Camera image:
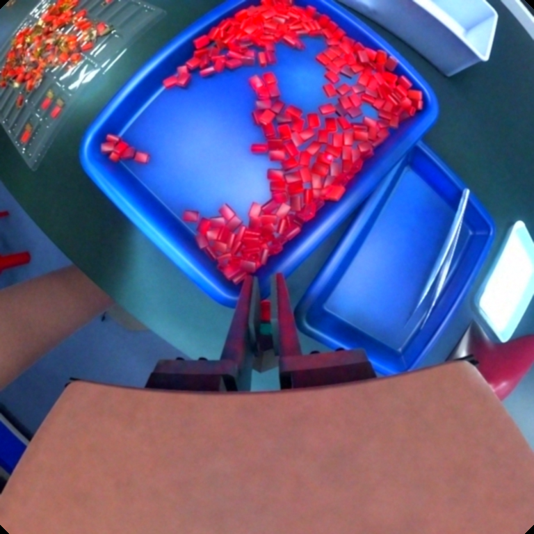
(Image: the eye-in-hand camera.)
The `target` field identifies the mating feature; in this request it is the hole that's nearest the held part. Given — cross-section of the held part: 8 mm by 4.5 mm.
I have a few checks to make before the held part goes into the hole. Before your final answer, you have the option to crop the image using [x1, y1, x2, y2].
[210, 260, 310, 360]
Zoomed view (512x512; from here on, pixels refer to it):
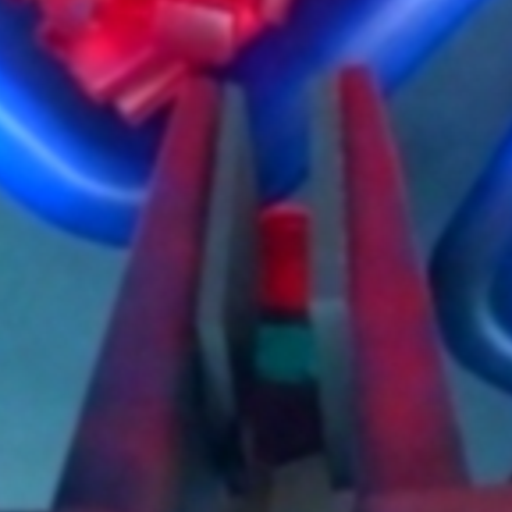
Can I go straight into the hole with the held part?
No. Swing the held part's tail end 9 deg nearer to the camera, pivoting on its leading end. Twist it 2 deg anticlockwise, as seen from its tail end. Then guide it straight in.
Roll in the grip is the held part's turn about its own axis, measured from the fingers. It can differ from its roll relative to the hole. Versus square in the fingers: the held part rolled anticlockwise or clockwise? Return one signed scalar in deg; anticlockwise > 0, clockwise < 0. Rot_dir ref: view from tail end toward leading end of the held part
0
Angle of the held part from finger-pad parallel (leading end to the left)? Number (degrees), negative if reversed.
11
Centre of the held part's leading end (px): (287, 298)
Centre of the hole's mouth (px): (276, 352)
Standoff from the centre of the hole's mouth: 8 mm
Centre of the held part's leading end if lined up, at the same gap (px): (284, 299)
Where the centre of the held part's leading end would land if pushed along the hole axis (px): (280, 351)
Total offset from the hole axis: 0 mm
